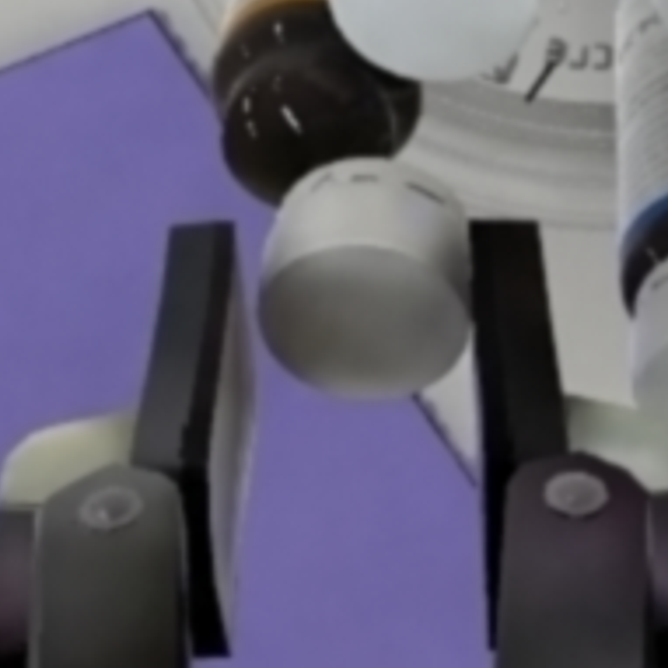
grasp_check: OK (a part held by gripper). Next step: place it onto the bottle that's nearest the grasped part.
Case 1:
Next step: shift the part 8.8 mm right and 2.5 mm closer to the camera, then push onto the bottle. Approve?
Not yet. That move goes the wrong way. Move the part 8.8 mm left and 2.5 mm closer to the camera. Then guide it straight on.
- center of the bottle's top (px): x=305, y=148
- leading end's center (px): x=374, y=233
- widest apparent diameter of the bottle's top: 169 px
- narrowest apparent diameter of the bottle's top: 132 px
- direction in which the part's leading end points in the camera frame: [0.07, -0.51, 0.86]
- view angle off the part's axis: 42°
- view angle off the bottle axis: 39°
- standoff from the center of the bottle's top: 8.7 mm
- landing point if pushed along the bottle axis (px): x=382, y=180
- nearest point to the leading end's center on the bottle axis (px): x=294, y=201
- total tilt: 1°
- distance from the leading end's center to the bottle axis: 9.1 mm
